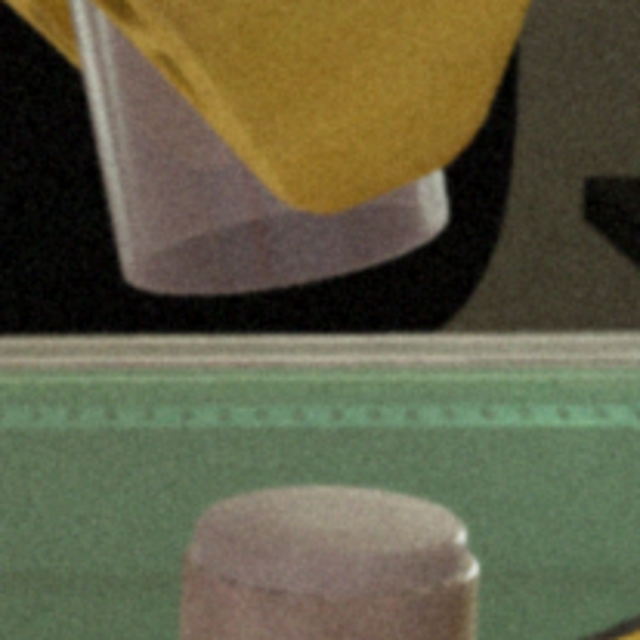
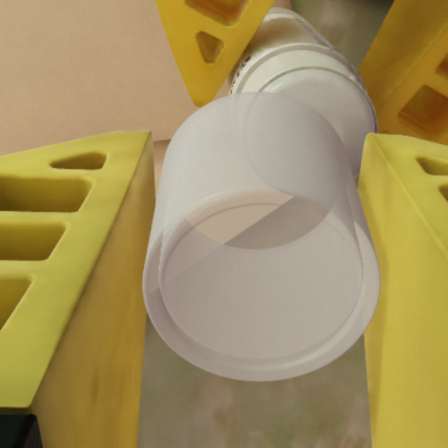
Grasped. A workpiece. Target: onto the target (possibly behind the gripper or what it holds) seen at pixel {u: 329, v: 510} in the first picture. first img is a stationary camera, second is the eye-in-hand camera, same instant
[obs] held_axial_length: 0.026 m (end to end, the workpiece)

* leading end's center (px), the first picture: x=285, y=247
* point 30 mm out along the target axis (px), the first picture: x=337, y=115
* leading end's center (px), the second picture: x=255, y=176
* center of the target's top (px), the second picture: x=311, y=138
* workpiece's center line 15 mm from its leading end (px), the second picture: x=258, y=235
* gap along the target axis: 19 mm
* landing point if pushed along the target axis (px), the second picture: x=251, y=142
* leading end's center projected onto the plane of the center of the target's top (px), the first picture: x=281, y=482
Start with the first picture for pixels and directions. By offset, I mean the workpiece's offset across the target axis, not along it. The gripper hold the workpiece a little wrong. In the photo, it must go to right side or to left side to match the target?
Right side
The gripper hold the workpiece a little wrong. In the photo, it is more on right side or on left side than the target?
Left side
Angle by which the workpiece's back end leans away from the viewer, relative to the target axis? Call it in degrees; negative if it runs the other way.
-3.7
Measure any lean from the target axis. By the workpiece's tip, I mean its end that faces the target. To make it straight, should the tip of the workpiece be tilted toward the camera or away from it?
The tip should be tilted 3.7° toward the camera.
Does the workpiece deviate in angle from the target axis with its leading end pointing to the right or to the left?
right
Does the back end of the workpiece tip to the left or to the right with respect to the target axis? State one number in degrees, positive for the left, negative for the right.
10.6
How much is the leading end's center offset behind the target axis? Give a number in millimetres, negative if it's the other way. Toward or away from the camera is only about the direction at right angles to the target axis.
9
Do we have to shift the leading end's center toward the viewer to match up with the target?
yes
